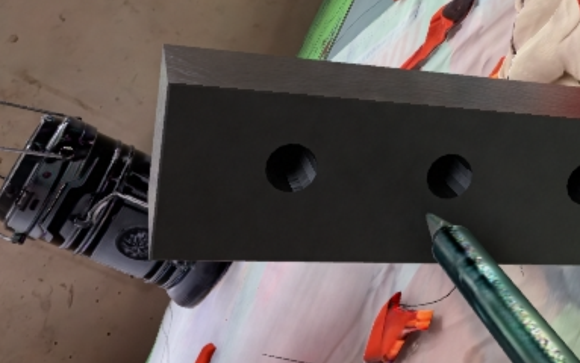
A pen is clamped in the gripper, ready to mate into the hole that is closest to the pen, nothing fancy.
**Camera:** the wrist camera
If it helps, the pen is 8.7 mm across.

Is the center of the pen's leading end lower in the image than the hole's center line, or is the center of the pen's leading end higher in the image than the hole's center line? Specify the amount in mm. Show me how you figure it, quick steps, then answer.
Leading end at (427, 213), hole at (449, 176)
Gap along the axis ≈ 0.1 mm
Pushed straight in, it lands at (426, 212)
Its miss has a component of 32.9 px down in the image
Scale that way ≈ 4.4 px/mm
Offset = 32.9 / 4.4 = 7.5 mm
=> 7.5 mm lower
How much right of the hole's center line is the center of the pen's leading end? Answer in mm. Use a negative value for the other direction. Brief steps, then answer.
Leading end at (427, 213), hole at (449, 176)
Gap along the axis ≈ 0.1 mm
Pushed straight in, it lands at (426, 212)
Its miss has a component of 23.9 px left
Scale that way ≈ 4.55 px/mm
Offset = 23.9 / 4.55 = 5.3 mm
=> -5.3
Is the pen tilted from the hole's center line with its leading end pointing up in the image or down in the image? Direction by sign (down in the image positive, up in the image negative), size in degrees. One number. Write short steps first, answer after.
Leading end at (427, 213)
50 mm back along its center line: (529, 341)
If it were straight, that would be at (512, 319)
The difference has a component of 27.1 px down in the image
At about 5.43 px/mm, that's 27.1 / 5.43 = 5.0 mm
Its rear end leans asin(5.0 / 50) = 6° that way, so its leading end points up in the image
=> -6
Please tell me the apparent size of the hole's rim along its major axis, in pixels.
48
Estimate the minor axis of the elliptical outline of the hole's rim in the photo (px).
42
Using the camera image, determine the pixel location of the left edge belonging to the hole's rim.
(426, 179)
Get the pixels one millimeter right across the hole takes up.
4.5
